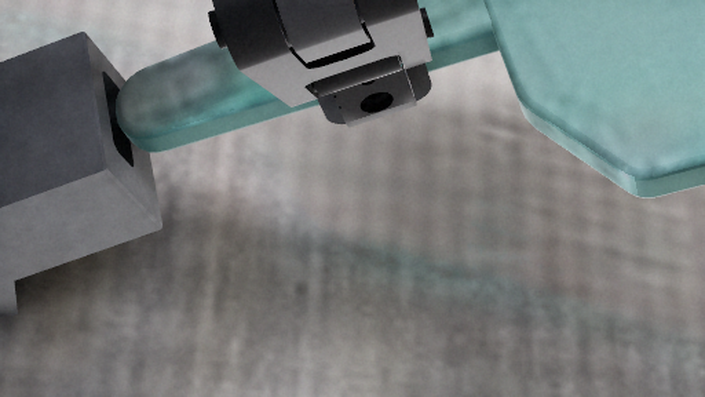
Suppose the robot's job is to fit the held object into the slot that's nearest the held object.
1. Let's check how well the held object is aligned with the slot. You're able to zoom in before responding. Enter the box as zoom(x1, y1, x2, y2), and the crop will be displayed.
zoom(50, 20, 250, 220)
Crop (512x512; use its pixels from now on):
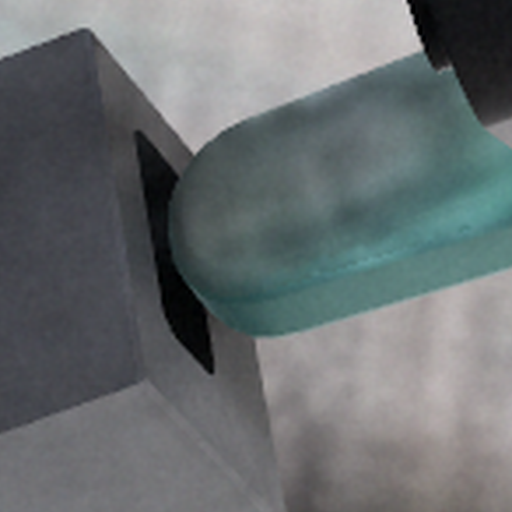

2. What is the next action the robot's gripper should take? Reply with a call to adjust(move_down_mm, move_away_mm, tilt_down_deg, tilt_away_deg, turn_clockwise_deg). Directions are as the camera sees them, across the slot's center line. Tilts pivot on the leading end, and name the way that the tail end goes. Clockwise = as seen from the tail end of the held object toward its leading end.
adjust(-0.9, -1.4, -1, 0, -1)

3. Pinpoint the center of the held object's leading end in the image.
(184, 259)

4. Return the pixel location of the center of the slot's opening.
(174, 251)

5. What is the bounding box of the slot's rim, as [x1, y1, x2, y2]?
[131, 119, 218, 384]

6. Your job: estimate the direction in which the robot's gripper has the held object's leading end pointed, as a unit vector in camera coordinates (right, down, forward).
[-0.94, 0.31, 0.14]

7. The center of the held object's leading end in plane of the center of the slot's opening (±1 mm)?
yes

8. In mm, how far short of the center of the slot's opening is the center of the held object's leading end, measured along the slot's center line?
0.1 mm

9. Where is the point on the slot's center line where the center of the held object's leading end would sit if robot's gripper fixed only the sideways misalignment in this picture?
(175, 251)
